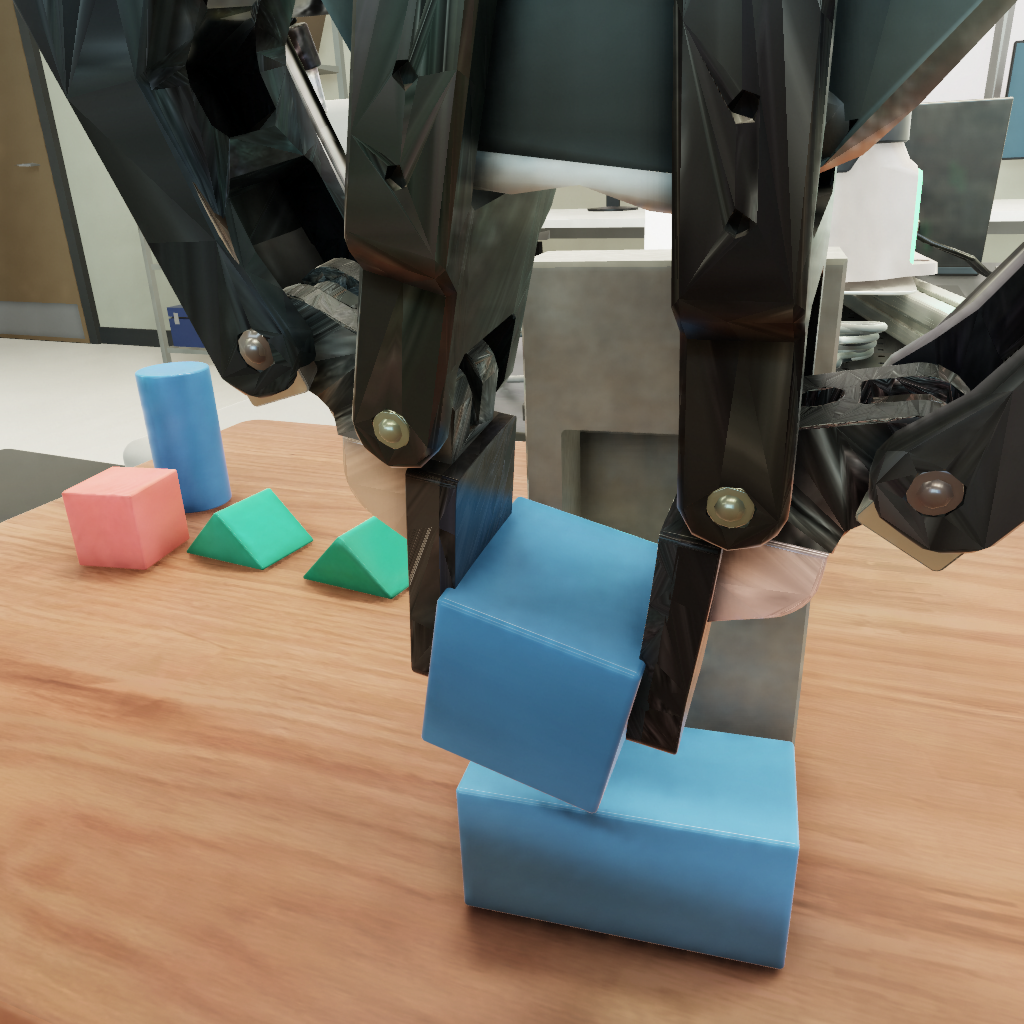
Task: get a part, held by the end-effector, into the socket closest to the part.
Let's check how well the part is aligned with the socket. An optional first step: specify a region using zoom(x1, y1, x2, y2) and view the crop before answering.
zoom(410, 350, 830, 770)
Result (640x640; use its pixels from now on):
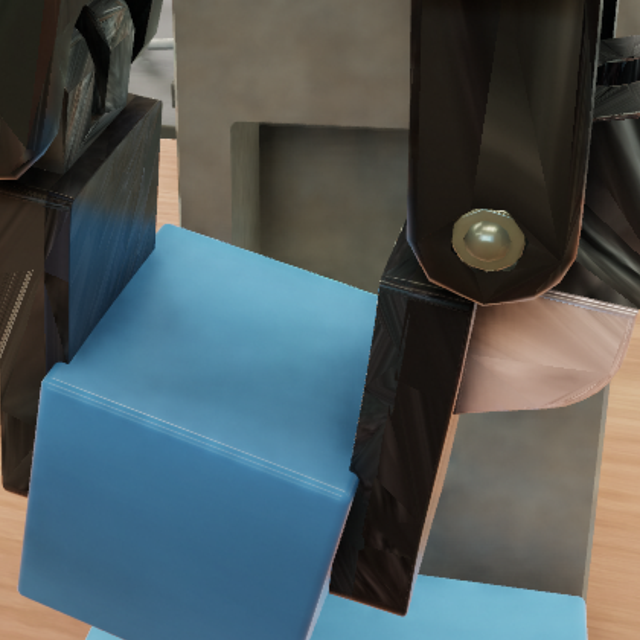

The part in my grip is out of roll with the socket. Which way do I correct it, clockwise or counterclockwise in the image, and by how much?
Counterclockwise, by 14°.

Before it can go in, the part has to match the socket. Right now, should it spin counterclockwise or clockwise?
counterclockwise

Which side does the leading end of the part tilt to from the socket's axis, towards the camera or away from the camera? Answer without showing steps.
towards

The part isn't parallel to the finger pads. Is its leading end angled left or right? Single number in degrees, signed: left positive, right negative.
-1

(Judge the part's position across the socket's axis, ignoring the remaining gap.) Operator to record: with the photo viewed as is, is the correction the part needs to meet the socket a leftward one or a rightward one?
Rightward

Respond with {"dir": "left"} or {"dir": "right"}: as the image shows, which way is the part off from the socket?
{"dir": "left"}

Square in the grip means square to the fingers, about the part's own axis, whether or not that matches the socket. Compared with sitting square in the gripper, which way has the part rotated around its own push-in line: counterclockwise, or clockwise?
It has rotated clockwise, by 6 degrees.

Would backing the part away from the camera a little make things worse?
Yes

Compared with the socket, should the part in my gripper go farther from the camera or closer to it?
It should go closer to the camera.

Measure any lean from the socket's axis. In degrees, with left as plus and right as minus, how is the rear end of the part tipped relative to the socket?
+3°

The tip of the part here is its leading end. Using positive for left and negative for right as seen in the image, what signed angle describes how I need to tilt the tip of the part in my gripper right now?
3°

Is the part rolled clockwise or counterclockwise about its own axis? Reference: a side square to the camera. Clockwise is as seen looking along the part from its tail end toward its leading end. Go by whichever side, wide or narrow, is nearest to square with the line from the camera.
counterclockwise

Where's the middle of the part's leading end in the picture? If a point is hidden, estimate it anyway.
(266, 368)

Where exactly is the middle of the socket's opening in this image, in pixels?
(355, 248)

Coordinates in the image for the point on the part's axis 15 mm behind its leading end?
(220, 452)

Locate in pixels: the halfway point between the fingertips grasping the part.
(227, 491)

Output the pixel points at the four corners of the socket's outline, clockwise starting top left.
(230, 120), (493, 132), (478, 374), (233, 350)

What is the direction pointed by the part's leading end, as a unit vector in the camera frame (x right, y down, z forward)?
[0.38, -0.49, 0.79]

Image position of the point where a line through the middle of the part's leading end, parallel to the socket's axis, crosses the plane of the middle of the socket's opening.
(320, 247)
